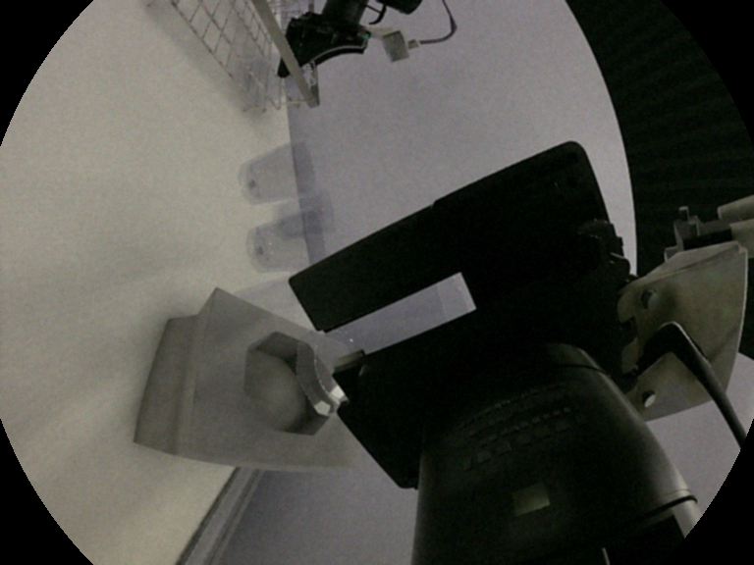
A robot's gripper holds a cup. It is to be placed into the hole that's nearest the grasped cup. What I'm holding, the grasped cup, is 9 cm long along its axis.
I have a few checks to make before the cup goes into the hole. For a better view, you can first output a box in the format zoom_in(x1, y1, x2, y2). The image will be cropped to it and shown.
zoom_in(200, 280, 420, 500)
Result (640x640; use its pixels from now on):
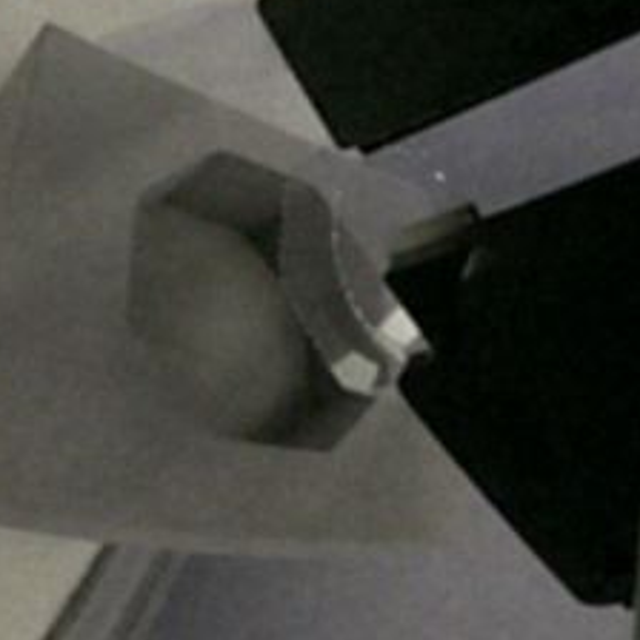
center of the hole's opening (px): [269, 297]
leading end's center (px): [381, 265]
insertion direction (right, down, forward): [-0.74, 0.54, 0.40]
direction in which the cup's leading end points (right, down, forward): [-0.84, 0.38, 0.37]
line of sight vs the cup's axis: 52.6°
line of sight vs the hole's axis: 40.2°
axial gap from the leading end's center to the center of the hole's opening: 2.32 cm
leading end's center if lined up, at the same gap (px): [330, 262]
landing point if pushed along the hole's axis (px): [319, 298]
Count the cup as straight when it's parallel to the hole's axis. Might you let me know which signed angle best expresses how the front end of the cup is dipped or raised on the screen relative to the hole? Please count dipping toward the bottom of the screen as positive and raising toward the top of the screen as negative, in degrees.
-10.2°
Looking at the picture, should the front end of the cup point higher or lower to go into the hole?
lower
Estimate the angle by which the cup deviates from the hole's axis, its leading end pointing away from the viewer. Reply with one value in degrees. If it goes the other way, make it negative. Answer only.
-3.5
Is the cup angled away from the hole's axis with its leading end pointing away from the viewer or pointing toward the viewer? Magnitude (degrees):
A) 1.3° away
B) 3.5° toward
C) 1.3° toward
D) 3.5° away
B
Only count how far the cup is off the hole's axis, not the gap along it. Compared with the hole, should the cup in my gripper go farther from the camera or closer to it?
It should go closer to the camera.
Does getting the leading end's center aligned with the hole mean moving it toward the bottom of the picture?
no
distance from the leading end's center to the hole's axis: 1.49 cm
